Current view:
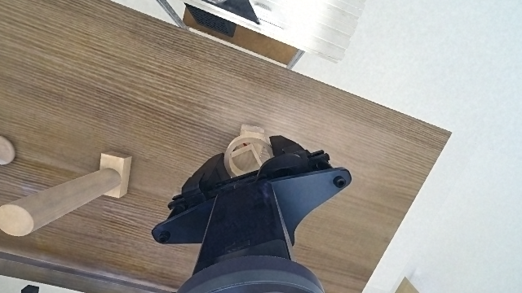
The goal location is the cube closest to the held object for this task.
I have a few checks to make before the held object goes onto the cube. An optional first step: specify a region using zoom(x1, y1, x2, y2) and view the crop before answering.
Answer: zoom(200, 80, 330, 210)
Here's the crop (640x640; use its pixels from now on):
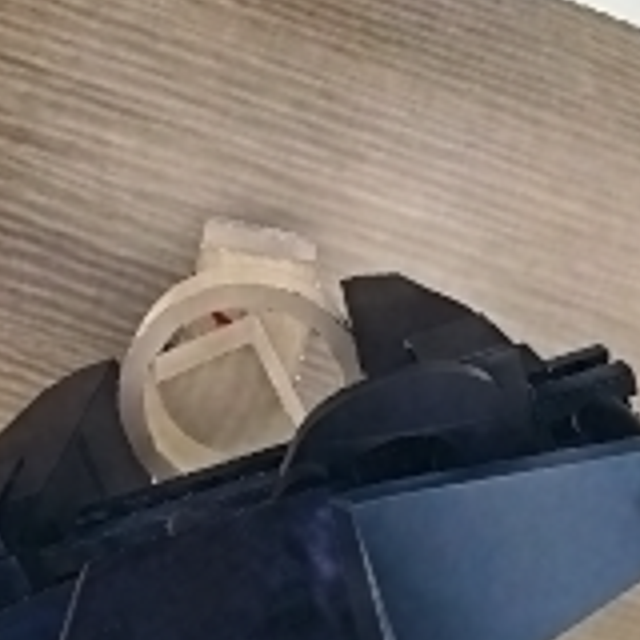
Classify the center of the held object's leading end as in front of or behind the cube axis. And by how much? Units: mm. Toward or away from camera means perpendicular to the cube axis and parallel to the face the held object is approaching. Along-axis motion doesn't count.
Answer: 15.9 mm in front
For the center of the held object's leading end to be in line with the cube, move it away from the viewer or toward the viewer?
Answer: away
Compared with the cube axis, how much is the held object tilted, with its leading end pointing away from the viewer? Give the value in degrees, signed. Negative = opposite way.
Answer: -4
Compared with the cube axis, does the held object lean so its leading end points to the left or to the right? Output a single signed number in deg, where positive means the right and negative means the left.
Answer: -2
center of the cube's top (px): [218, 430]
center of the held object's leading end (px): [246, 373]
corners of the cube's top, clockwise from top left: [119, 398], [254, 336], [314, 461], [183, 520]
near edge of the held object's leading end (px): [266, 263]
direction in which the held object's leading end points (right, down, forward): [-0.06, -0.28, 0.96]
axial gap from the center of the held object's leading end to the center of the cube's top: 12.2 mm
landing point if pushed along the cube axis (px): [248, 358]
